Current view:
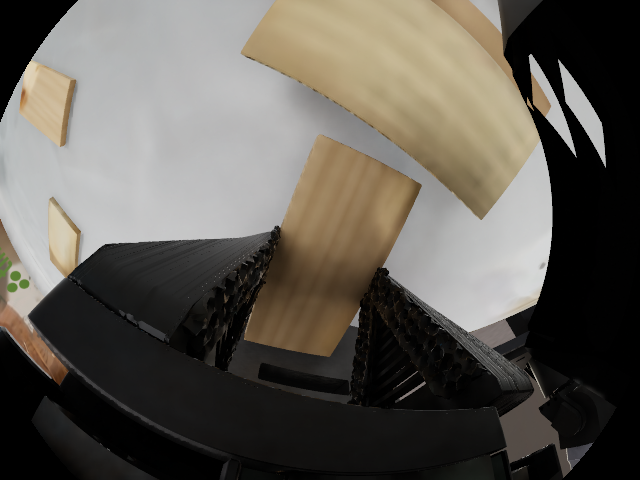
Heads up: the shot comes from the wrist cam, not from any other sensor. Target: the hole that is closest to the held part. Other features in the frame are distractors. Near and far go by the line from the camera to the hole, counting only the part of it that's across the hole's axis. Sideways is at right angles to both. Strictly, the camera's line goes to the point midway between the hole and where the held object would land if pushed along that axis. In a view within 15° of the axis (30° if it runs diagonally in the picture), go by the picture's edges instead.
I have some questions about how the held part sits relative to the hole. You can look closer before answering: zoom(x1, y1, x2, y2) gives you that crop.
zoom(140, 110, 510, 480)
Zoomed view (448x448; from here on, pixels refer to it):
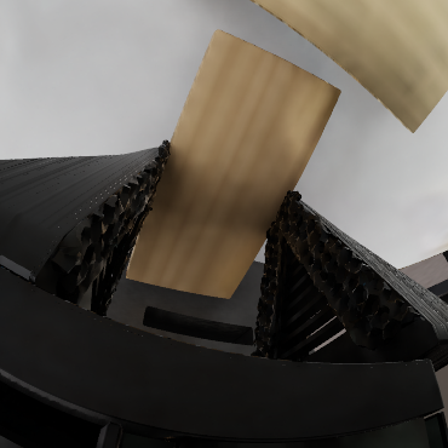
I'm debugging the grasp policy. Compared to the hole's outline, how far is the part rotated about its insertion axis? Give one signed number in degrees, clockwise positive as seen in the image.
-5°
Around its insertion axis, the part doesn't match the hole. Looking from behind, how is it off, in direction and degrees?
Counter-clockwise by 5°
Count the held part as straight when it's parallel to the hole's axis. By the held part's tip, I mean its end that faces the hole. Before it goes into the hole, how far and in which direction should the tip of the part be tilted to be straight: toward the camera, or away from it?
12° away from the camera
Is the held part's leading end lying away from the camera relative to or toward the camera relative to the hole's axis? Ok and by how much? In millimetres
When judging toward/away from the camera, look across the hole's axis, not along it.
away, 6 mm
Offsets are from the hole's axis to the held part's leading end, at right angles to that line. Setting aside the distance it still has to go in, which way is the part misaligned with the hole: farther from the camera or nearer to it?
Farther
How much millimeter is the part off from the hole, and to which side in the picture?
19 mm to the left
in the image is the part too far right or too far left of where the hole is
too far left
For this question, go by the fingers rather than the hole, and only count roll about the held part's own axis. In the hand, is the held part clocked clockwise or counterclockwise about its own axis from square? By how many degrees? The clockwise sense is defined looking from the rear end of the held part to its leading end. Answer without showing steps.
counterclockwise, 9°
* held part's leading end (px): [179, 286]
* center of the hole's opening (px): [201, 328]
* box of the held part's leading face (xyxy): [125, 268, 230, 299]
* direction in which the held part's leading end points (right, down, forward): [-0.38, 0.88, 0.28]
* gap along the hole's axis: 9 mm
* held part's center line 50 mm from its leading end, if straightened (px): [225, 209]
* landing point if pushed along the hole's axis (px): [173, 295]
